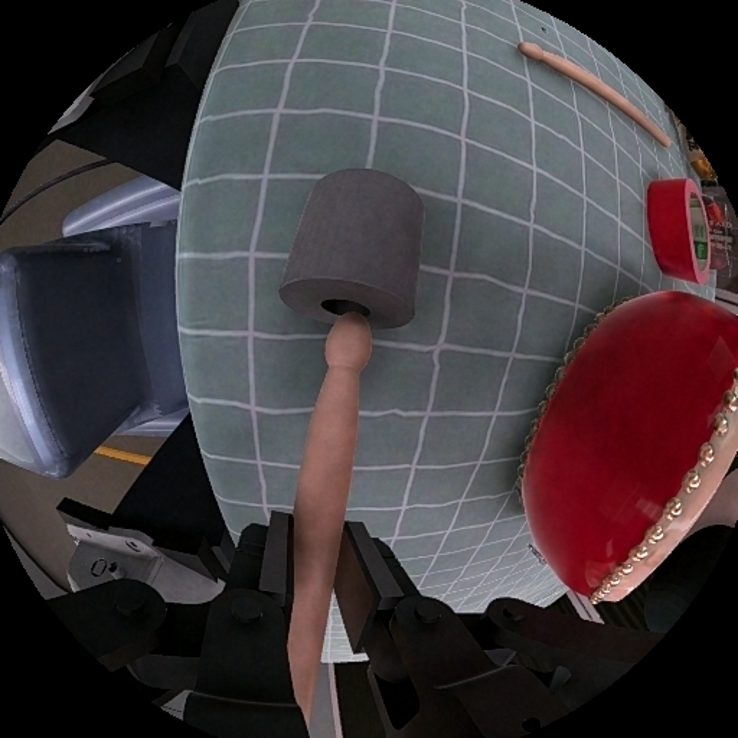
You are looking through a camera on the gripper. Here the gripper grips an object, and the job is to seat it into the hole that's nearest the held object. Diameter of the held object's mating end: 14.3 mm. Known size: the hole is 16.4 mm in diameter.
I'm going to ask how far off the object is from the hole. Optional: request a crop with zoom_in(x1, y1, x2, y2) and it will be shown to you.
zoom_in(220, 220, 460, 460)
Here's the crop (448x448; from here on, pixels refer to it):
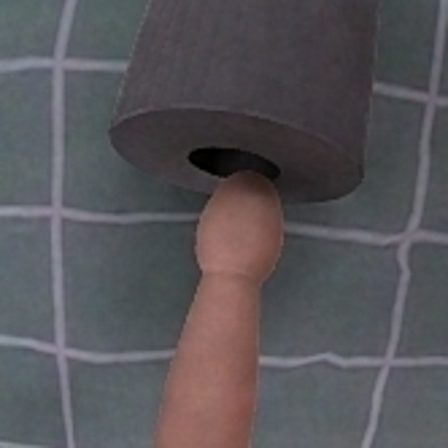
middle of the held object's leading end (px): (252, 175)
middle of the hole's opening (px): (233, 165)
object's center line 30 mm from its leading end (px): (218, 347)
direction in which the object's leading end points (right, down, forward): [0.16, -0.95, 0.26]
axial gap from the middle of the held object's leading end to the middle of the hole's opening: 0.1 cm
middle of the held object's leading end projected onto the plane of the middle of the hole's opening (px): (253, 169)
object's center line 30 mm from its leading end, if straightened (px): (222, 349)
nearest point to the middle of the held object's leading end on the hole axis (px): (232, 172)
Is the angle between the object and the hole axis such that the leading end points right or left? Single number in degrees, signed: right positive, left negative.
1
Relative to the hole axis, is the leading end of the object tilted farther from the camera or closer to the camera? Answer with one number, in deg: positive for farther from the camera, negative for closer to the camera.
8
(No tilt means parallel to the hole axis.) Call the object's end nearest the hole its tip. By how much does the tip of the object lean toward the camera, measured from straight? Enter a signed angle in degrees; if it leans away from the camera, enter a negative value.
-8°
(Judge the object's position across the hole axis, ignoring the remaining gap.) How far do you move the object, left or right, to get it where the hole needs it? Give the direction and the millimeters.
3 mm left
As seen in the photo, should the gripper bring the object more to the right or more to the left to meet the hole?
It should bring it more to the left.
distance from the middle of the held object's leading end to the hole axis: 0.3 cm
